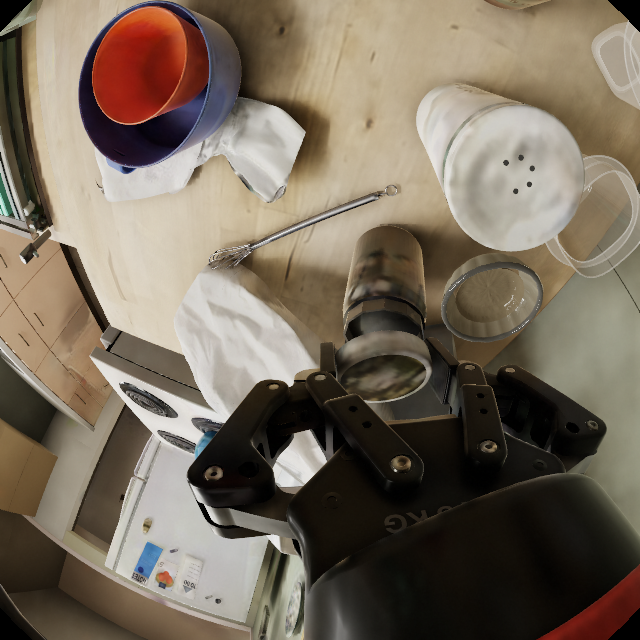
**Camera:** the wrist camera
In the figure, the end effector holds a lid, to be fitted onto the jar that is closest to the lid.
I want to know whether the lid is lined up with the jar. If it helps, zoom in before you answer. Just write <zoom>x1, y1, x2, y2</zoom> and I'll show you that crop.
<zoom>280, 250, 450, 420</zoom>
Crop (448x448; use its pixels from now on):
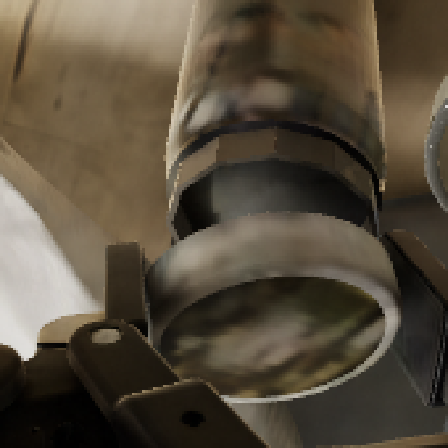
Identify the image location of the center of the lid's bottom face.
(266, 295)
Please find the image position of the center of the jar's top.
(272, 230)
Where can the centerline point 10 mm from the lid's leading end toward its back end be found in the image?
(271, 335)
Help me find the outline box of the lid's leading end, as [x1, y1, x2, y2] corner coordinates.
[138, 209, 391, 361]
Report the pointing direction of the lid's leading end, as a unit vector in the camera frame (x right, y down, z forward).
[0.01, -0.73, 0.68]
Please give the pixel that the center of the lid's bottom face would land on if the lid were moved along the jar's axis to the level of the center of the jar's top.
(272, 224)
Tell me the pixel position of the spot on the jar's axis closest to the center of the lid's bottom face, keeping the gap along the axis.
(265, 300)
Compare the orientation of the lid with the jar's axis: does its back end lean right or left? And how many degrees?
11° right
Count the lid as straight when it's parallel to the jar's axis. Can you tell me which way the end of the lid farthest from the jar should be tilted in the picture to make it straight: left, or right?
Left
